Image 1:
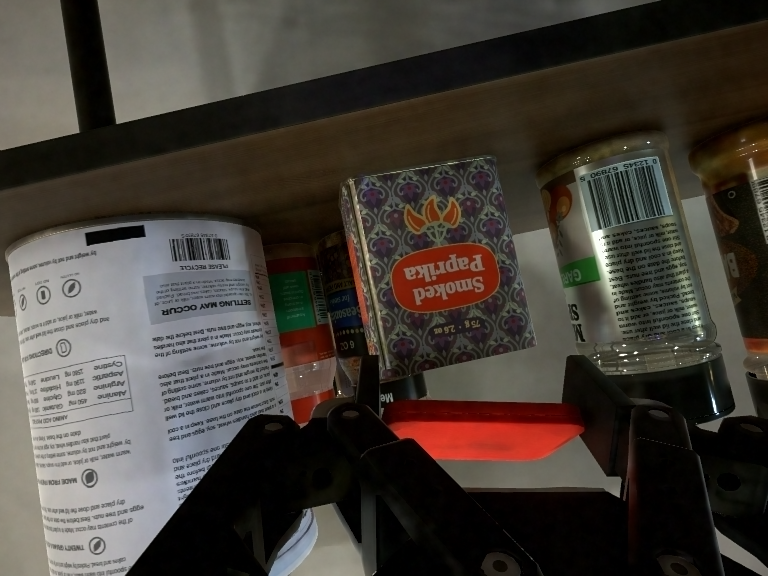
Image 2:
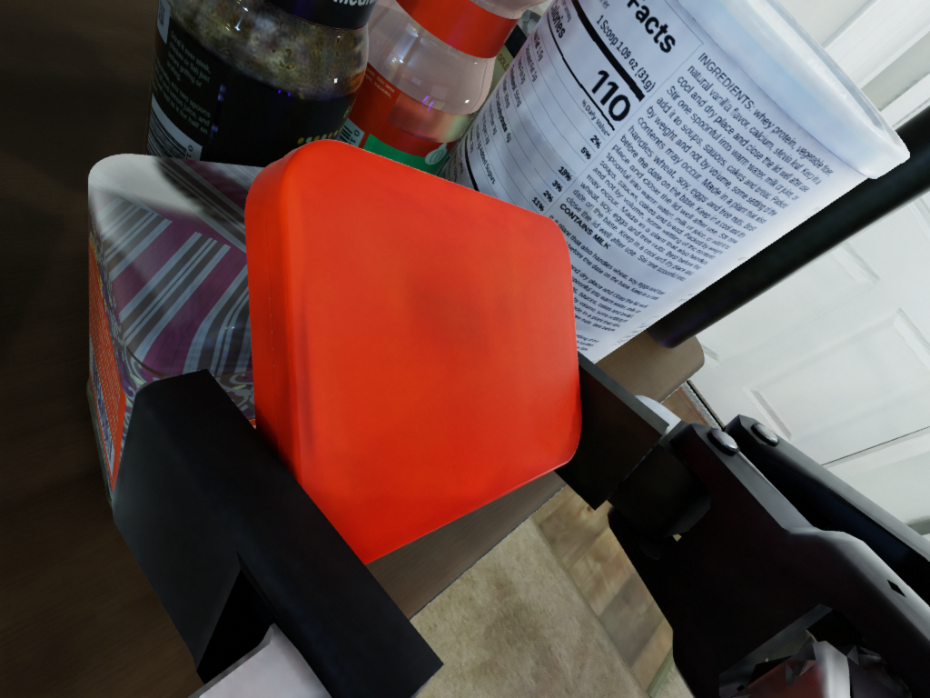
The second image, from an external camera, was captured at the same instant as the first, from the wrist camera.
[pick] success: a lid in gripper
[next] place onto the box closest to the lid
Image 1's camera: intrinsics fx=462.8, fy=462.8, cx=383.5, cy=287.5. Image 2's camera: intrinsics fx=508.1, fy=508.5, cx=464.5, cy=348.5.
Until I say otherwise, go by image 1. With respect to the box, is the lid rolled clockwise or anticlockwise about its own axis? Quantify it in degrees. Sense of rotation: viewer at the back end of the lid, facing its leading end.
3 degrees clockwise
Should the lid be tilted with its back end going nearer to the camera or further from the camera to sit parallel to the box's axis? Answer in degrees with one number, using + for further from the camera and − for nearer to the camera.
30
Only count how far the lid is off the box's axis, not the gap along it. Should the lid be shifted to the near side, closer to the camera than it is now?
No
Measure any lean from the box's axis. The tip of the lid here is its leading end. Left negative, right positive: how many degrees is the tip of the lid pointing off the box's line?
6°
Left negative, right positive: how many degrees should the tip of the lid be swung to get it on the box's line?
-6°
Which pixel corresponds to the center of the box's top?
(450, 359)
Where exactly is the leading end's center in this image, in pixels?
(471, 423)
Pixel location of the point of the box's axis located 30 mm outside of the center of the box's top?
(465, 431)
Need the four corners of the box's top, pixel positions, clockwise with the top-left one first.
(372, 371), (503, 343), (544, 345), (380, 380)
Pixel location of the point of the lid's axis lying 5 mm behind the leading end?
(473, 438)
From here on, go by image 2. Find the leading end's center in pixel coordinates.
(446, 347)
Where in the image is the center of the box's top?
(306, 256)
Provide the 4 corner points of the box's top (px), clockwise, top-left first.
(75, 151), (399, 179), (478, 334), (141, 394)
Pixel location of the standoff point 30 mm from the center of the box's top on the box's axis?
(367, 130)
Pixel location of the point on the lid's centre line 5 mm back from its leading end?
(473, 345)
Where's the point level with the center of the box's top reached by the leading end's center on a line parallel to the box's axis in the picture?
(391, 402)
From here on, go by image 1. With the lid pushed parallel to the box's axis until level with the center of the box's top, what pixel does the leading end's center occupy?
(459, 366)
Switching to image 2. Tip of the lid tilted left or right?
Left
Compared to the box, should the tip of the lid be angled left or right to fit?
Right.
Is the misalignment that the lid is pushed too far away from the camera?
No
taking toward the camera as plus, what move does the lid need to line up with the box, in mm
-18 mm
